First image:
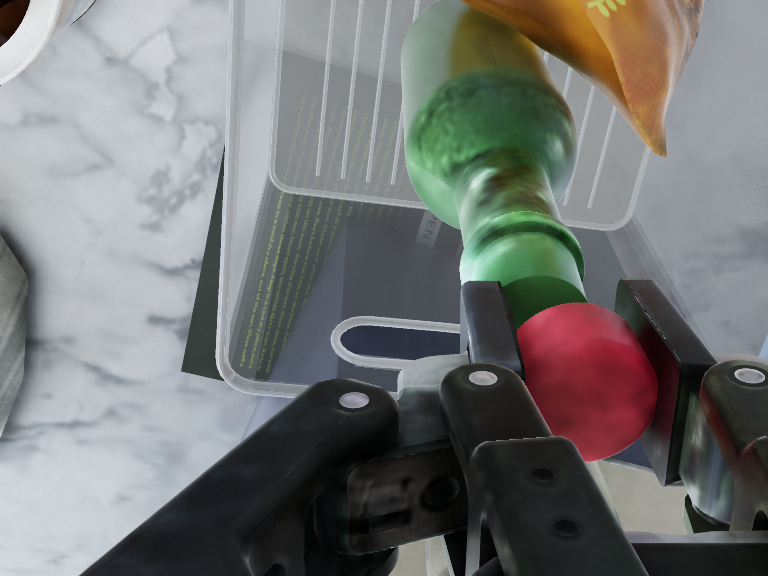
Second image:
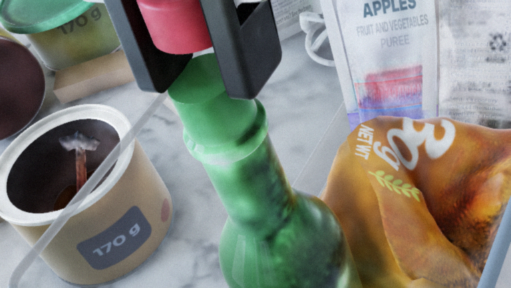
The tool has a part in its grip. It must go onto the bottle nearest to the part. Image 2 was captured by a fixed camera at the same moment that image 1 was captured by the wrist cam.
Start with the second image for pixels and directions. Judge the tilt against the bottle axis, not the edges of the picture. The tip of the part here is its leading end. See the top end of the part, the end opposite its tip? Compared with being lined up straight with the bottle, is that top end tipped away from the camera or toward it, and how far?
Away from the camera, 2 degrees.
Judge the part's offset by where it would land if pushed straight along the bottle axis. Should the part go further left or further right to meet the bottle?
left
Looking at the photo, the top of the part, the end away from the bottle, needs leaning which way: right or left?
left
